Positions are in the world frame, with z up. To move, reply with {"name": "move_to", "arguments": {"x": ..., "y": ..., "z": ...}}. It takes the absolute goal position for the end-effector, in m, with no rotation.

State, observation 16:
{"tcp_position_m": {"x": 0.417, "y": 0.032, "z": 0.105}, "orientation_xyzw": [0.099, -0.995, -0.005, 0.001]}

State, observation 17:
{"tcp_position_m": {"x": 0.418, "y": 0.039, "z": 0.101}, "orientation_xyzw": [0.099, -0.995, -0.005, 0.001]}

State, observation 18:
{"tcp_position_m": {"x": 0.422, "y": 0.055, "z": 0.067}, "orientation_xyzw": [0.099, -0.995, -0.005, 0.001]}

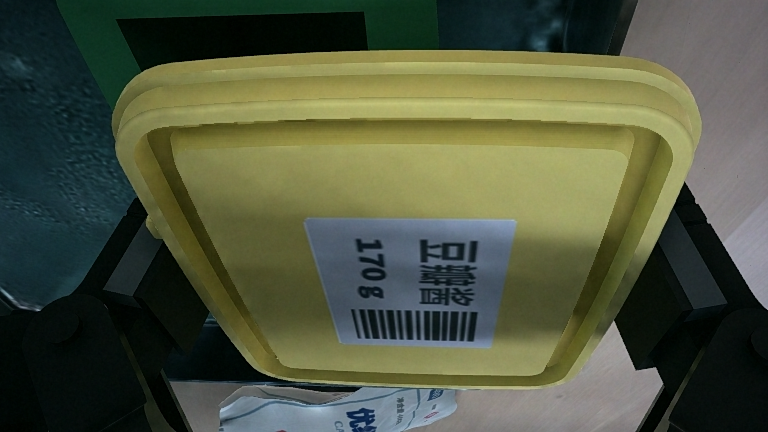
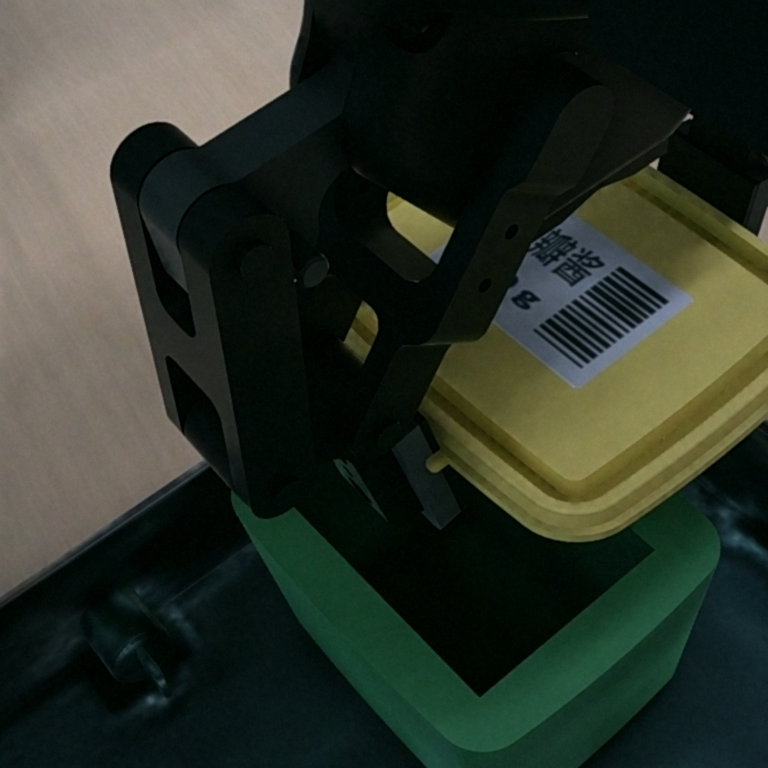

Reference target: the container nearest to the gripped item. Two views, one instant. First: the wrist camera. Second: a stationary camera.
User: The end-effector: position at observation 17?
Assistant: {"x": 0.418, "y": 0.039, "z": 0.101}
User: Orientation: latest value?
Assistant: [0.099, -0.995, -0.005, 0.001]
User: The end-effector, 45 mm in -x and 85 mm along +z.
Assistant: {"name": "move_to", "arguments": {"x": 0.377, "y": 0.055, "z": 0.152}}
